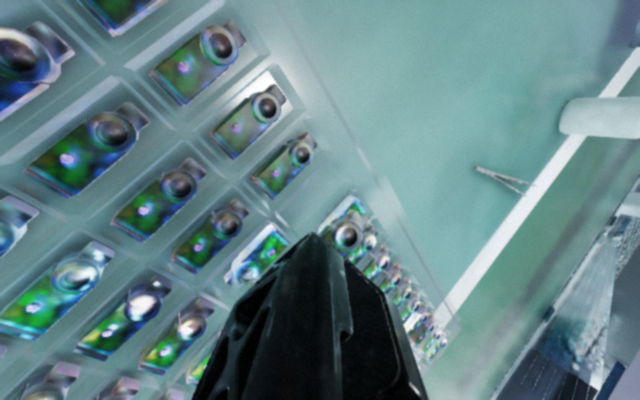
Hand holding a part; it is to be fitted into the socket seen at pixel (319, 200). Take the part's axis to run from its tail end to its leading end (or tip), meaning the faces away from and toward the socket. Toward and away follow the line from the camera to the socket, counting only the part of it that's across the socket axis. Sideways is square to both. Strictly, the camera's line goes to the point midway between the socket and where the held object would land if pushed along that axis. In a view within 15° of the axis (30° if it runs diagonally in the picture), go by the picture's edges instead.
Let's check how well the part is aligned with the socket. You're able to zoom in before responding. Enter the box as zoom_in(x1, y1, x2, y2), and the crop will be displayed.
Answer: zoom_in(190, 100, 420, 330)
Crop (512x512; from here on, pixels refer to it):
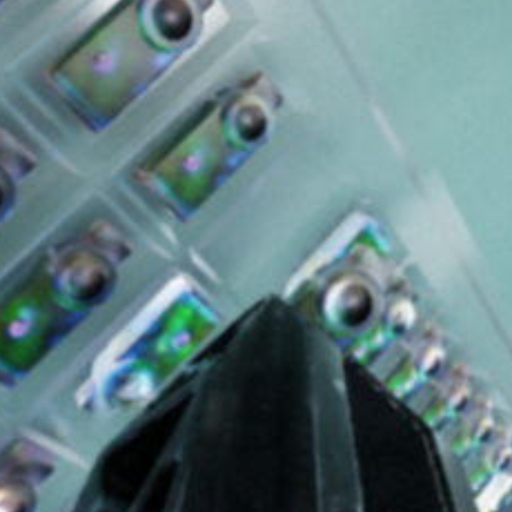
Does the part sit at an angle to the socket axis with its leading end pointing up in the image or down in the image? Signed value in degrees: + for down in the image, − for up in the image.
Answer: 2
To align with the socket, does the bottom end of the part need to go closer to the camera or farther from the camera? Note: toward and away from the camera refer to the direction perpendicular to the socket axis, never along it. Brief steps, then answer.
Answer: Leading end at (309, 319), socket at (287, 223)
Gap along the axis ≈ 24.5 mm
Pushed straight in, it lands at (248, 269)
Its miss has a component of 5.2 px closer to the camera
Scale that way ≈ 3.71 px/mm
Offset = 5.2 / 3.71 = 1.4 mm
Answer: Farther
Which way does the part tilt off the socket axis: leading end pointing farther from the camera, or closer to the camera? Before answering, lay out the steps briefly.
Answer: If it were straight, the part would be seen about 44° from end-on
It's seen about 23° from end-on
Its tail end leans 44 - 23 = 21° closer to the camera, so its leading end points farther from the camera
Answer: Farther
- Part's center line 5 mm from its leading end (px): (318, 327)
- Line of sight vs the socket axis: 36°
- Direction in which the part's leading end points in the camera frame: [-0.26, -0.08, 0.96]
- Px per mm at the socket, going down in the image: 4.5
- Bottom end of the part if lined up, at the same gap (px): (355, 263)
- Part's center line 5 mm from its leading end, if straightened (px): (324, 332)
